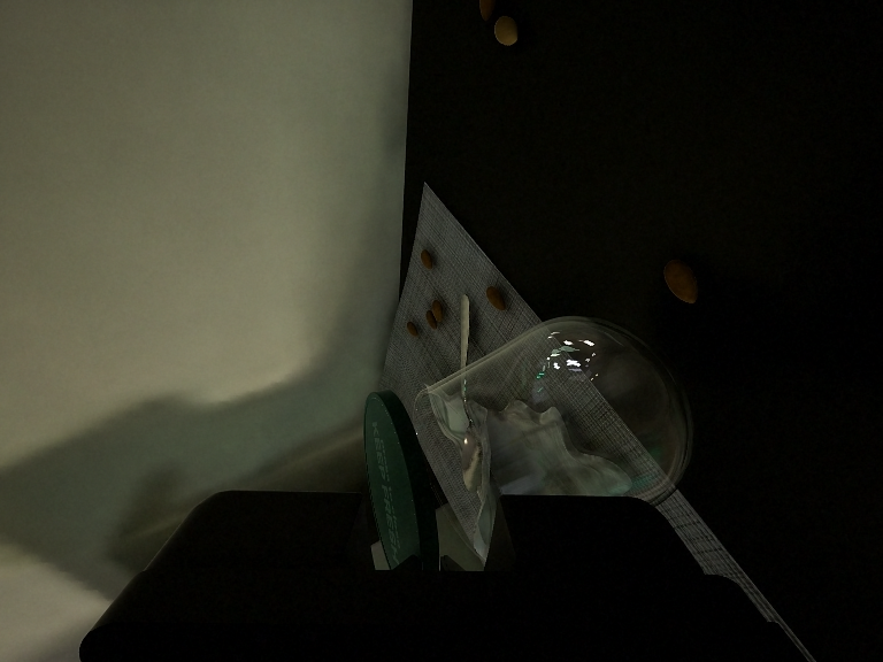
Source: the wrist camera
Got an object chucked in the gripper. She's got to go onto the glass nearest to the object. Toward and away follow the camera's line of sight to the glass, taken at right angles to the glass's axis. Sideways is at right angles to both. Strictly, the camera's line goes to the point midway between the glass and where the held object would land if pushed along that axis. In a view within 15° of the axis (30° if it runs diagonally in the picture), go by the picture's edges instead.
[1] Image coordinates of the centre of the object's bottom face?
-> [401, 486]
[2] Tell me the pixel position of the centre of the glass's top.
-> [453, 475]
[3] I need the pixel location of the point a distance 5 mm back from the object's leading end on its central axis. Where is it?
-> [390, 489]
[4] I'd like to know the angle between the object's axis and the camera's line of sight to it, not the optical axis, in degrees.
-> 77 degrees
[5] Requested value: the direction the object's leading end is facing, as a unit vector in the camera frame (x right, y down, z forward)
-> [0.92, -0.11, 0.39]
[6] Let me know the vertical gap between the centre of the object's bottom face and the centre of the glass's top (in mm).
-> 14 mm
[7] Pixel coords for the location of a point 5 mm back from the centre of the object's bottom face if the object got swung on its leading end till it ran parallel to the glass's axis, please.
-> [390, 491]
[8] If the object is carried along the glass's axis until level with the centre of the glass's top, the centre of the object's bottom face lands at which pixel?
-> [427, 473]
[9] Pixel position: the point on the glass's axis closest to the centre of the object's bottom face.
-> [423, 491]
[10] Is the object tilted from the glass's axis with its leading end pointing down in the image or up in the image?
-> down
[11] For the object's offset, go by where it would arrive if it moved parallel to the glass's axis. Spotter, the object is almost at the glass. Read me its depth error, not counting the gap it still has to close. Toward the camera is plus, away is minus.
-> -31 mm
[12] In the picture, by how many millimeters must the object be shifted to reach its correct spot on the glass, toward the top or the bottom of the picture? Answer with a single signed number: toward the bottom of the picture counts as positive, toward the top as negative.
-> +6 mm
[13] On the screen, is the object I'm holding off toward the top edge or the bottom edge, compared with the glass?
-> top
